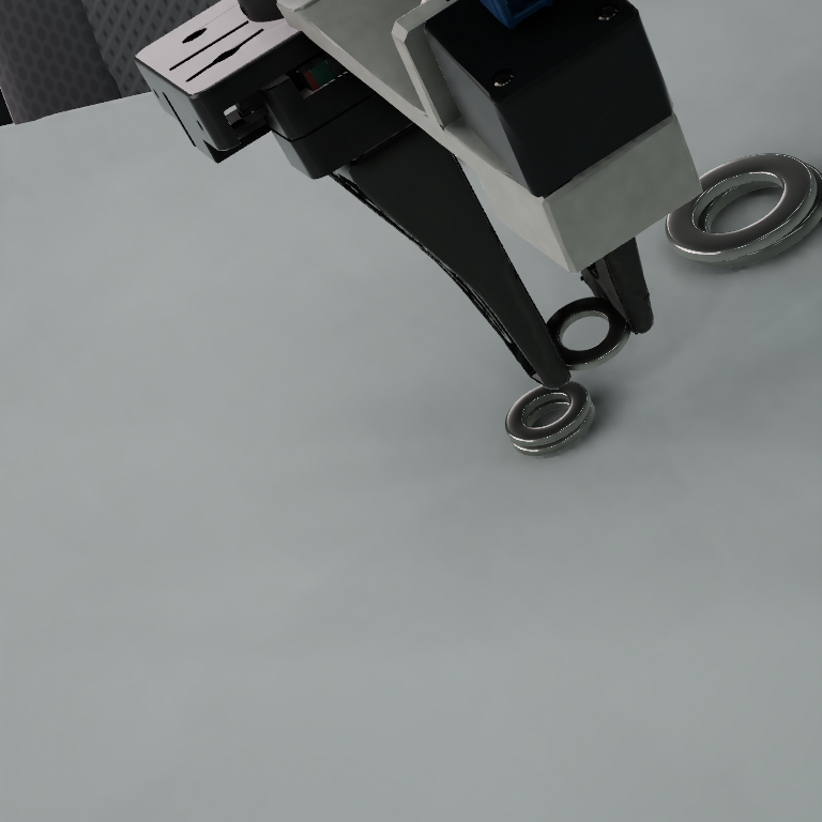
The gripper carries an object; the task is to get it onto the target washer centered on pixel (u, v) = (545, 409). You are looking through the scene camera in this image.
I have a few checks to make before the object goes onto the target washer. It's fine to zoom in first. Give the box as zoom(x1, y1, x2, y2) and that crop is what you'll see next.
zoom(440, 280, 780, 620)
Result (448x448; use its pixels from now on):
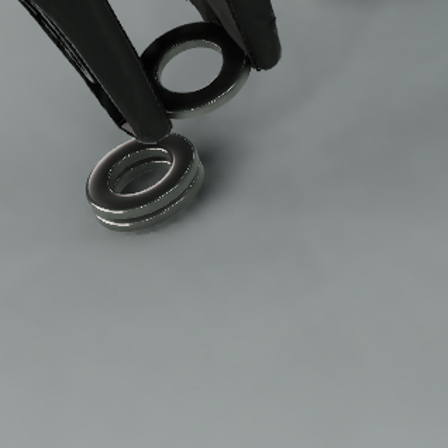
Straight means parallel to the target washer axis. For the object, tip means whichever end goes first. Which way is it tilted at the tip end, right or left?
left
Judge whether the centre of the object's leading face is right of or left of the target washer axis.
Right
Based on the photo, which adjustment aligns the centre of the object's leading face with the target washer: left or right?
Left
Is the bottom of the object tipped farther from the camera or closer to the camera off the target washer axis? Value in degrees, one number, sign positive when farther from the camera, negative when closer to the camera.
+11
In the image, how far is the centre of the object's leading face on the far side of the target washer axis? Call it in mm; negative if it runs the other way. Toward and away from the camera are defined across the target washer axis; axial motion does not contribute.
-6.2
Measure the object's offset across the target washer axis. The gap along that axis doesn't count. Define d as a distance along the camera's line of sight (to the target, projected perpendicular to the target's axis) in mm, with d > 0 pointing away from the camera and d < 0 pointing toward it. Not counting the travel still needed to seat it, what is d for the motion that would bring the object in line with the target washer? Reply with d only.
6.2
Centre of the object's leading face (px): [193, 73]
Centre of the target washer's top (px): [139, 170]
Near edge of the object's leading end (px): [212, 112]
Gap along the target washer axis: 16.3 mm
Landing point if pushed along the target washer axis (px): [230, 148]
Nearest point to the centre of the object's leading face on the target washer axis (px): [101, 96]
